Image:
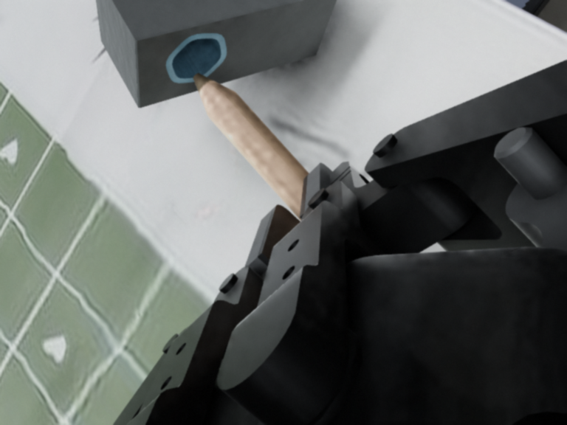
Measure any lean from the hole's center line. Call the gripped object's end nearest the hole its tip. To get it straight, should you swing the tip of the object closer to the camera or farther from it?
farther

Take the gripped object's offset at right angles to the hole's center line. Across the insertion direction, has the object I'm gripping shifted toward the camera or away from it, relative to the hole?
It has shifted away from the camera.

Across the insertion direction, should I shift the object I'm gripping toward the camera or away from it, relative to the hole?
I should shift it toward the camera.

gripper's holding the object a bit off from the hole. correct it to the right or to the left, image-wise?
to the right

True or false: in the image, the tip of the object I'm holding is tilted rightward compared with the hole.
False

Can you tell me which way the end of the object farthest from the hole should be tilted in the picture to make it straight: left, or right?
Left

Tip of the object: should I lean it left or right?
Right.
